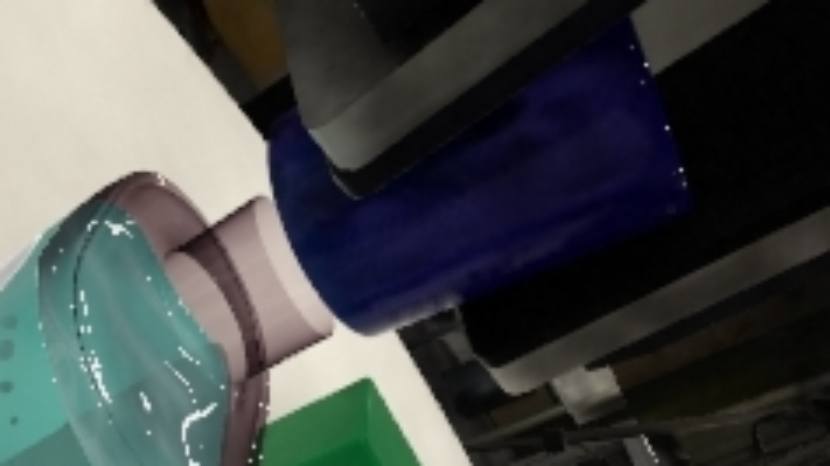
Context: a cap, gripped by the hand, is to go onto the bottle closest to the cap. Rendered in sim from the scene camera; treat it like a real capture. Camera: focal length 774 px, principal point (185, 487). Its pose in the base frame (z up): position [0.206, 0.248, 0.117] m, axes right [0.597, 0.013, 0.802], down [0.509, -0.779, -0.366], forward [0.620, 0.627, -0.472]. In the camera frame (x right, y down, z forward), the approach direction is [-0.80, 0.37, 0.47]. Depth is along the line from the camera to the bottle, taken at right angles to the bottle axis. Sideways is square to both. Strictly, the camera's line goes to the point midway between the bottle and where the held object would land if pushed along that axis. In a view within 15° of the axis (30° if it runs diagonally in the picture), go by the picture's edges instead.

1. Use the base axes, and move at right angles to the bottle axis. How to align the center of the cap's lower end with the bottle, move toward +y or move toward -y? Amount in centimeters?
0.19 cm -y
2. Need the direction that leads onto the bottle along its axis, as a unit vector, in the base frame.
[0.00, 0.00, -1.00]
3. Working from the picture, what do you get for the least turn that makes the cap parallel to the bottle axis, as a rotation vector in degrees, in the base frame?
[-9, 3, 0]
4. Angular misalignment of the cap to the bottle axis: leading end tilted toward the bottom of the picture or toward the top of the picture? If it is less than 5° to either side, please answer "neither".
neither
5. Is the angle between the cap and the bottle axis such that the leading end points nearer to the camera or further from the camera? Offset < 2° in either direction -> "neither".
further
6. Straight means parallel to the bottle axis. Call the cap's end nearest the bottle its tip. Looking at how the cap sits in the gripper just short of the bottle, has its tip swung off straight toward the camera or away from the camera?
Its tip has swung 9° away from the camera.
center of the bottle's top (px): (208, 317)
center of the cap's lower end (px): (332, 228)
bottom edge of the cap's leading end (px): (379, 334)
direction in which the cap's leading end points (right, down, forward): [-0.76, 0.26, 0.60]
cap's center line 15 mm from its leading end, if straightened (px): (487, 137)
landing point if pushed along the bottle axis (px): (205, 303)
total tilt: 10°
